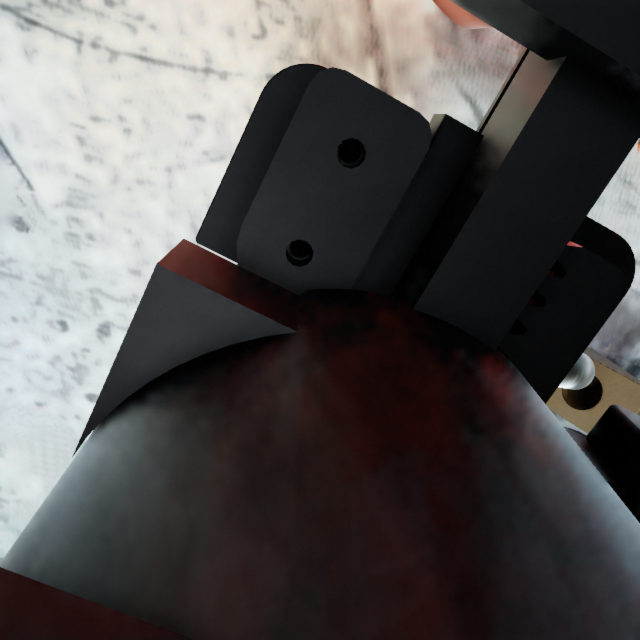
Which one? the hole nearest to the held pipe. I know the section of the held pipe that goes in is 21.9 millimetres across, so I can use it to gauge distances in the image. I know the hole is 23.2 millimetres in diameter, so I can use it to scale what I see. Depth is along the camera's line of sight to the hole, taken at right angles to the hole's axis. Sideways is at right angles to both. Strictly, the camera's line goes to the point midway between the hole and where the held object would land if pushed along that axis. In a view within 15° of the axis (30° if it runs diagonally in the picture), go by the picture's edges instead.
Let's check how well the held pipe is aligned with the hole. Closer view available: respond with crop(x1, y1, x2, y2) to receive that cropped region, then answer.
crop(510, 300, 640, 430)
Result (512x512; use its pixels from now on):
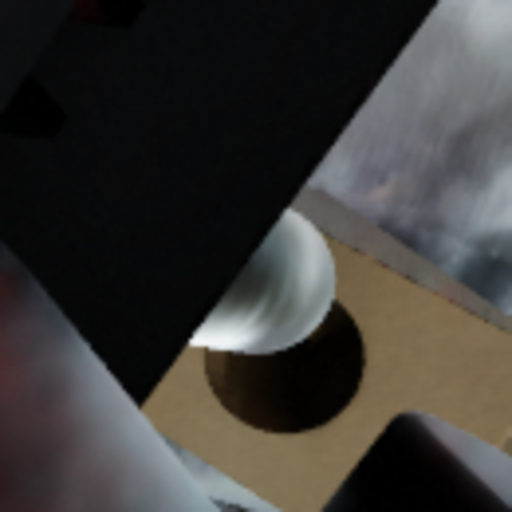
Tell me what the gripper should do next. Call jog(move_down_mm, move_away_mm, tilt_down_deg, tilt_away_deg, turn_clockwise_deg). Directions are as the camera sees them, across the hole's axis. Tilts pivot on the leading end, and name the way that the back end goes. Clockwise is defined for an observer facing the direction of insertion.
jog(8.7, -0.4, -4, 5, 0)
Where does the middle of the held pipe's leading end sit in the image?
[254, 277]
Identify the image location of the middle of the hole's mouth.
[282, 356]
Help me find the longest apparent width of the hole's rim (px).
162
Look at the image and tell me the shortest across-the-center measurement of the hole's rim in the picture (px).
152
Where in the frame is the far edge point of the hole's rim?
[211, 322]
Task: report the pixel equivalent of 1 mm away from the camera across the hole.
6.9
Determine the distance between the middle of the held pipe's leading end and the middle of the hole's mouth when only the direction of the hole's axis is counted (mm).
21.9
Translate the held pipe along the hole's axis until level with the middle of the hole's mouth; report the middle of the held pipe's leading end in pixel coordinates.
[306, 303]
